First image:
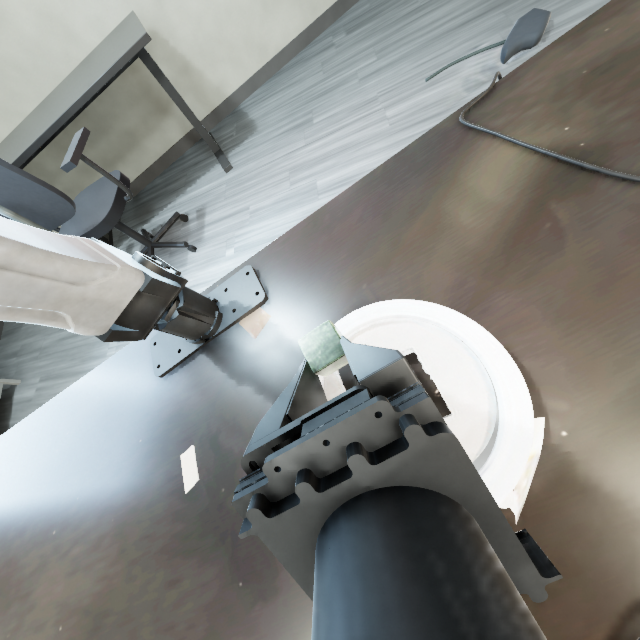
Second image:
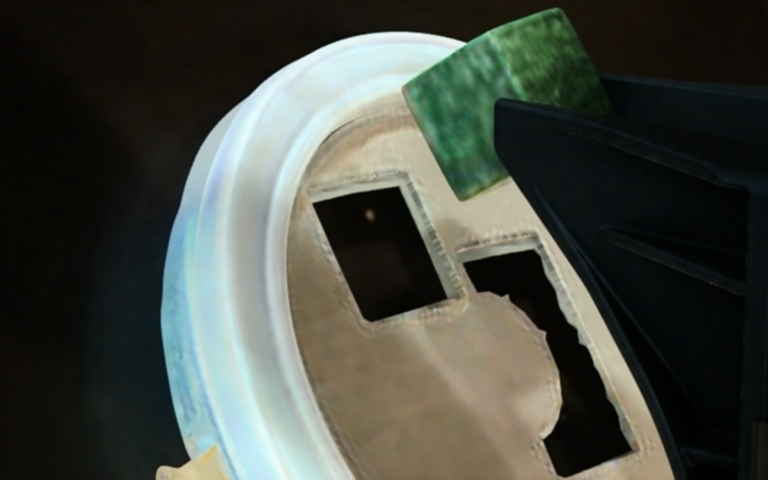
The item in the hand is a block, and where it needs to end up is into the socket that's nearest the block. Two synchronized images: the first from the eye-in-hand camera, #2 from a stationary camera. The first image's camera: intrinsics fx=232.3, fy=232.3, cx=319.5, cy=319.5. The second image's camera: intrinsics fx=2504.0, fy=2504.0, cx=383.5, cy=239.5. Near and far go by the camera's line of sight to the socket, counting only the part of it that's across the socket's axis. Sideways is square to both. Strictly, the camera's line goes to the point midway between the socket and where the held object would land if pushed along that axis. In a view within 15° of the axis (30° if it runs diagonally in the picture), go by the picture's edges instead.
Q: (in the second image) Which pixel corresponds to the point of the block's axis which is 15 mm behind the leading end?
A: (511, 103)
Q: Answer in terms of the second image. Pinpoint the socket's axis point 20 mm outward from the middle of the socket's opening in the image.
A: (441, 207)
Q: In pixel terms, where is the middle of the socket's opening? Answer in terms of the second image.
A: (385, 244)
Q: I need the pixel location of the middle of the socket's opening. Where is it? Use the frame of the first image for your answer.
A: (355, 367)
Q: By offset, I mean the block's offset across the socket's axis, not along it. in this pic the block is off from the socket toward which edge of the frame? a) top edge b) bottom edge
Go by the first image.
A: a
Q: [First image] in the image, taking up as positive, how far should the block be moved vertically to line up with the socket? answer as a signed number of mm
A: -6.6 mm
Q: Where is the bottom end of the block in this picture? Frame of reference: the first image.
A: (332, 352)
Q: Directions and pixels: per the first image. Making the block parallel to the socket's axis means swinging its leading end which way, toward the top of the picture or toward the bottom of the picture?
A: down
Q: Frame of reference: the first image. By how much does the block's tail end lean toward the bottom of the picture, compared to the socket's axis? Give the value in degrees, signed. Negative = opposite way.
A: 1.9
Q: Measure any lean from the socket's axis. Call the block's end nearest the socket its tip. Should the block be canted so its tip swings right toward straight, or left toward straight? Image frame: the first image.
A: Right
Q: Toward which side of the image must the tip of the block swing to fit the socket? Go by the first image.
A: Right
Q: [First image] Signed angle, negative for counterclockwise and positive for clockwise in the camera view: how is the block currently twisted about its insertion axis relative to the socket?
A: -6.3°
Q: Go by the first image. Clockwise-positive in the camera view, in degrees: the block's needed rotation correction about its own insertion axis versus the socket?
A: 6.3°
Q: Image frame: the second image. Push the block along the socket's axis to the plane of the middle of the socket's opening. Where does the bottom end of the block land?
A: (348, 211)
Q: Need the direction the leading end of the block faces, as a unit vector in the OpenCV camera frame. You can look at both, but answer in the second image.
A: [-0.67, 0.39, 0.64]
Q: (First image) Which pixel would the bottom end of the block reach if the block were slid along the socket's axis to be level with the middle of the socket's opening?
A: (345, 360)
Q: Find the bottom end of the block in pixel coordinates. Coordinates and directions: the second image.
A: (464, 132)
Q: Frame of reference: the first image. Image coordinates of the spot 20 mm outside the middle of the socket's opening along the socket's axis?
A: (351, 363)
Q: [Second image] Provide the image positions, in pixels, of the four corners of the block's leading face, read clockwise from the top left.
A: (395, 87), (471, 60), (531, 174), (457, 206)
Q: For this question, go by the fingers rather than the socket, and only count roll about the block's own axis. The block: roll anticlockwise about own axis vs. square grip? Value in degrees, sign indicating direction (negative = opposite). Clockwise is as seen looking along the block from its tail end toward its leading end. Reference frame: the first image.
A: 1.9
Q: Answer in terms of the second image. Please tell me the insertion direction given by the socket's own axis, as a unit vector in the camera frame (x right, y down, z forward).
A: [-0.64, 0.42, 0.64]
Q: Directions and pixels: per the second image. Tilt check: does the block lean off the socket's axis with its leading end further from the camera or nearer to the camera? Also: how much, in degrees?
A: nearer, 0.3°
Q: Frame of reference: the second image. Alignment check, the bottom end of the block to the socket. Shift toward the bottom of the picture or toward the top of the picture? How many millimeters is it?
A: down, 11.3 mm
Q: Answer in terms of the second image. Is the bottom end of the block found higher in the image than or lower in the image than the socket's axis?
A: higher
